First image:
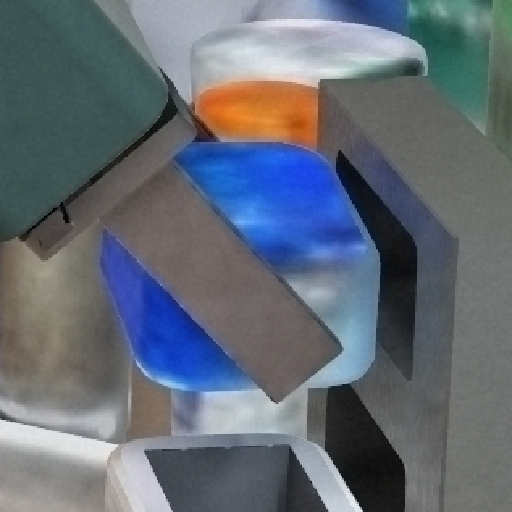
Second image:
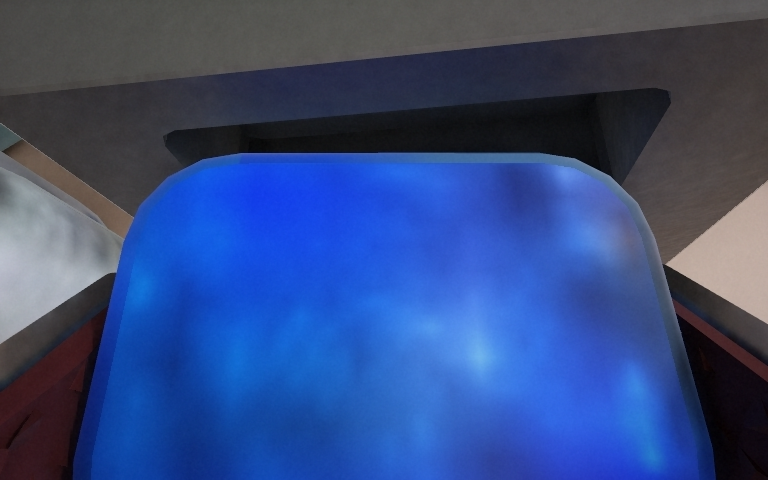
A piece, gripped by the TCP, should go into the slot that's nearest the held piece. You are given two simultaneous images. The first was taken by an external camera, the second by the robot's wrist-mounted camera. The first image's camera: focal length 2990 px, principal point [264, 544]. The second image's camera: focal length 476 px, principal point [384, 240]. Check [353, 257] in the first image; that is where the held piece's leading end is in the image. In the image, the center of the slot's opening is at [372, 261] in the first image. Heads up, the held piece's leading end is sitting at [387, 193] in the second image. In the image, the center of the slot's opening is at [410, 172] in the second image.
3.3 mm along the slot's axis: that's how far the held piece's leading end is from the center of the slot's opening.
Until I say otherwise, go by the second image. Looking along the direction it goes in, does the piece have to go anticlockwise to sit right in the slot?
Yes
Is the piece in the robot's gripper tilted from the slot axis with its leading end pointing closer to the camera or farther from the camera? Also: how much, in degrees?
Closer, 1°
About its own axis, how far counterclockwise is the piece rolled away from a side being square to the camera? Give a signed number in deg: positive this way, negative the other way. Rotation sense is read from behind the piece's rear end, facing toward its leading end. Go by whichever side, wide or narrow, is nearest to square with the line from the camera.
-2
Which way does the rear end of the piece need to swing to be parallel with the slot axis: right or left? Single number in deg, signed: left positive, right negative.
0
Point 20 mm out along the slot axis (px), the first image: [280, 266]
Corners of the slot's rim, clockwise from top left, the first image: [336, 145], [419, 245], [412, 388], [331, 276]
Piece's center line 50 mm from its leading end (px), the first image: [121, 272]
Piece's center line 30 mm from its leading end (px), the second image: [392, 399]
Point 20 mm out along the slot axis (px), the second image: [414, 297]
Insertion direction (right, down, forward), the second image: [-0.01, -0.92, 0.39]
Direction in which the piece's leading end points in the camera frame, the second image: [-0.01, -0.93, 0.38]
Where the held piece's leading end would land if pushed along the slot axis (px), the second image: [387, 174]
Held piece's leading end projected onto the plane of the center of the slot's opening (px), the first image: [368, 256]
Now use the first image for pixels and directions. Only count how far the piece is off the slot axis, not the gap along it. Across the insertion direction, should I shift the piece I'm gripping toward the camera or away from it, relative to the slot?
I should shift it toward the camera.
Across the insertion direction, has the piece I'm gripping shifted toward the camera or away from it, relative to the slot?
It has shifted away from the camera.
